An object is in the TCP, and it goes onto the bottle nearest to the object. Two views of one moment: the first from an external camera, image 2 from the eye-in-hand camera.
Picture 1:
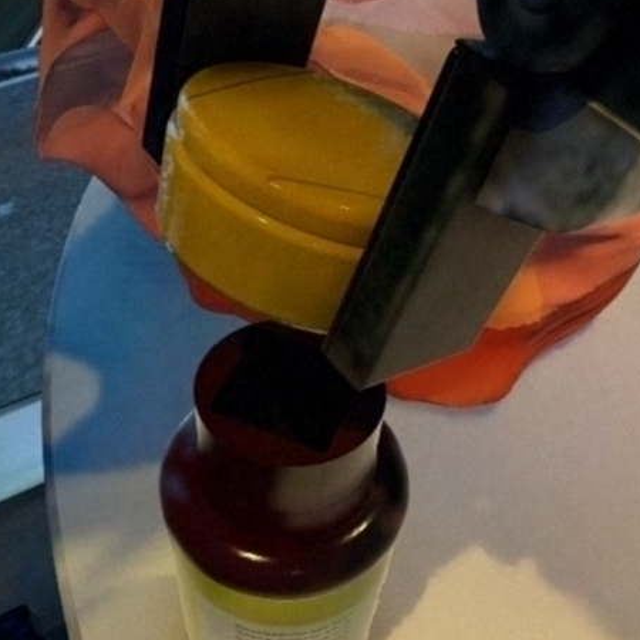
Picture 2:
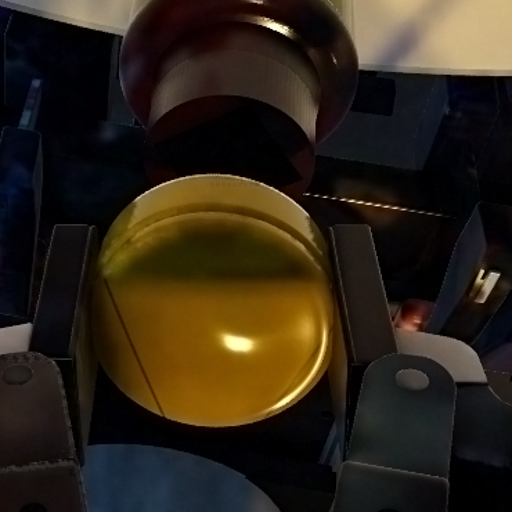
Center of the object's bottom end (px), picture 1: [301, 238]
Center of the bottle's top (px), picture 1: [291, 385]
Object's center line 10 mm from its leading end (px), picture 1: [324, 174]
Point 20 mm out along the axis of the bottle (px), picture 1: [296, 298]
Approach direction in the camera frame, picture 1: [-0.05, 0.67, 0.74]
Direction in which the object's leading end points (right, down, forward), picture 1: [-0.30, 0.71, 0.63]
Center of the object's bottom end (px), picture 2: [213, 278]
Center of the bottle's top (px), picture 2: [227, 161]
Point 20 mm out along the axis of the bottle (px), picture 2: [220, 236]
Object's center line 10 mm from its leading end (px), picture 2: [212, 310]
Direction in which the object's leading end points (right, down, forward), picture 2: [0.10, -0.46, 0.88]
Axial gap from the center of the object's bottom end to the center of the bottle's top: 0.0307 m
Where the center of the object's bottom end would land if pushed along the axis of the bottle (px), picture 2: [225, 159]
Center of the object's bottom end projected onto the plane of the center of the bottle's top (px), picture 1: [292, 383]

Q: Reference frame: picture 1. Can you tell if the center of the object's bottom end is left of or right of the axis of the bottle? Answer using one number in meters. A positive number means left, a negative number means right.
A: -0.0002

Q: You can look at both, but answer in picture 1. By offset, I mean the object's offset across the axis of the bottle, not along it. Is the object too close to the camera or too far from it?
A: Too far

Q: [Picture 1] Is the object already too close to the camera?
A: No

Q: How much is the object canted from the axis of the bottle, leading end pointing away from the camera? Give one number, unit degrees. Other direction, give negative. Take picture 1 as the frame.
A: -7

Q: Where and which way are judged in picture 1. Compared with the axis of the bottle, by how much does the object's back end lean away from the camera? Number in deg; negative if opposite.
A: 7

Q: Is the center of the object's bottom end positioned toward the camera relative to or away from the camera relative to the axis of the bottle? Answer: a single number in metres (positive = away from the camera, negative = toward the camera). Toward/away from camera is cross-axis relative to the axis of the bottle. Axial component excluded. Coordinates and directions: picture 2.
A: -0.0005
